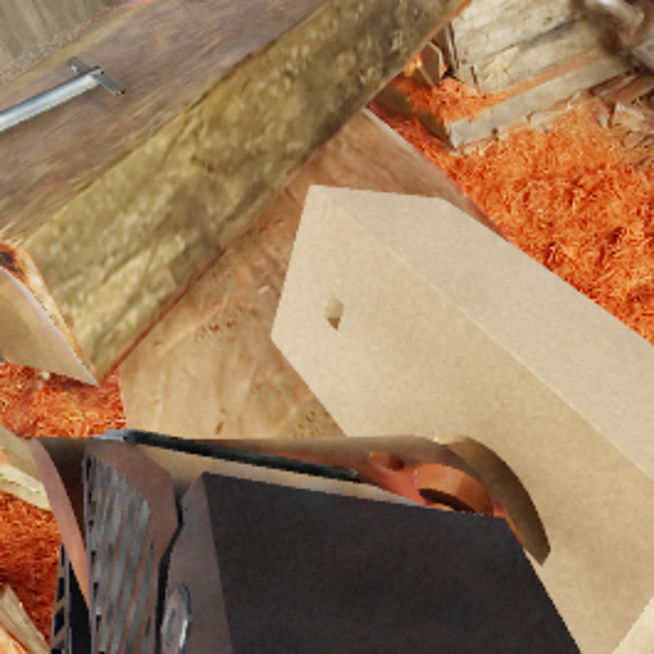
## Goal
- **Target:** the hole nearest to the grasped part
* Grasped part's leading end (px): (469, 484)
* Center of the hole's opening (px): (493, 481)
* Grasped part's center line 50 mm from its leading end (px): (233, 504)
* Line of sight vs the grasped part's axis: 40°
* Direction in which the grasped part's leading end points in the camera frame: [0.84, 0.09, 0.54]
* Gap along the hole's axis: 10.8 mm
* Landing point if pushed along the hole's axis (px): (511, 477)
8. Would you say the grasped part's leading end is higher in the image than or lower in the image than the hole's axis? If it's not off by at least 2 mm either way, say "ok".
ok
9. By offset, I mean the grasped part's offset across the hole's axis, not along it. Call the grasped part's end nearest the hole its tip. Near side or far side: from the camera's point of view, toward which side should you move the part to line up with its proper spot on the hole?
Far side
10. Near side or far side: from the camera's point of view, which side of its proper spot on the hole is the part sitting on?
Near side
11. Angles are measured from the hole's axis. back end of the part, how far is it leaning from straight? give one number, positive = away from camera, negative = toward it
-9°
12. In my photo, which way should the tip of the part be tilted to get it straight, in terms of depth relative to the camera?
Toward the camera
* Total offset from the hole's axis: 5.2 mm
